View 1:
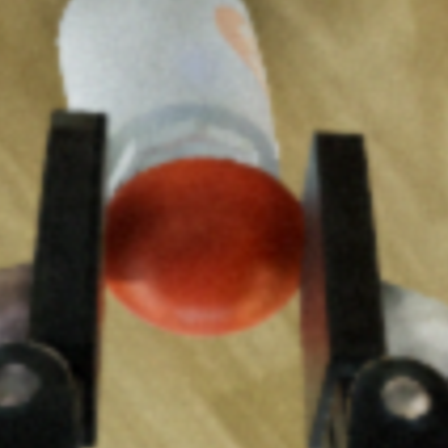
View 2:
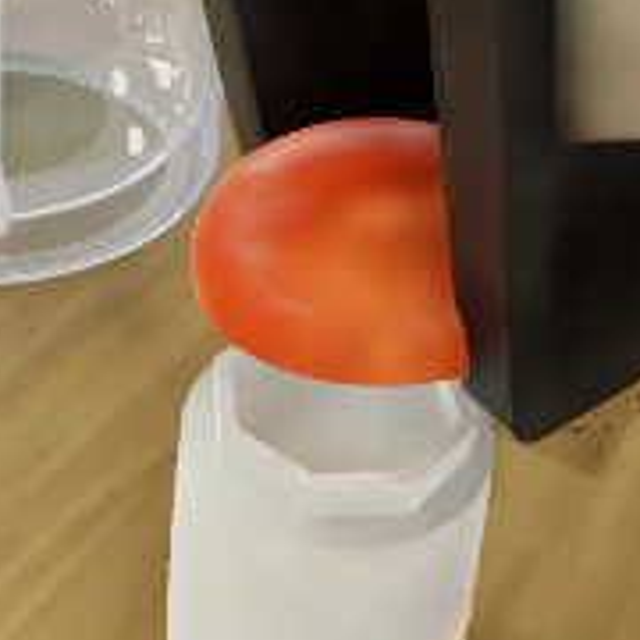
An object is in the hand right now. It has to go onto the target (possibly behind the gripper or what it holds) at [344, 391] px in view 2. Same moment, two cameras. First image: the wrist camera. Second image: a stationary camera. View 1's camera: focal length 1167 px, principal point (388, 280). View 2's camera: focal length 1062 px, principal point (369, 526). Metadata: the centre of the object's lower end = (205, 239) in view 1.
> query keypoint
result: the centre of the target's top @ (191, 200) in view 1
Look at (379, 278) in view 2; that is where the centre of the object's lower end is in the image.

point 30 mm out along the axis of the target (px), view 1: (220, 334)
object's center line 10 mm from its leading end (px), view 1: (206, 286)
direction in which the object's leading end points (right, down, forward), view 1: [-0.13, -0.66, 0.74]
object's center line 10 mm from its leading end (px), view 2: (382, 158)
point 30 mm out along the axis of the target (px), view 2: (385, 57)
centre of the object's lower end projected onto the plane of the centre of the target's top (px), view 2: (363, 388)
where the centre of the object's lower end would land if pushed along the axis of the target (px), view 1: (194, 190)
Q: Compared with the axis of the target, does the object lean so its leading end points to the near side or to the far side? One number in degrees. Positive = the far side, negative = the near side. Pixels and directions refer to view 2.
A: -4
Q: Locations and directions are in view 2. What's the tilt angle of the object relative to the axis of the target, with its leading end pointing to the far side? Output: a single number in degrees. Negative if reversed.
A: -4
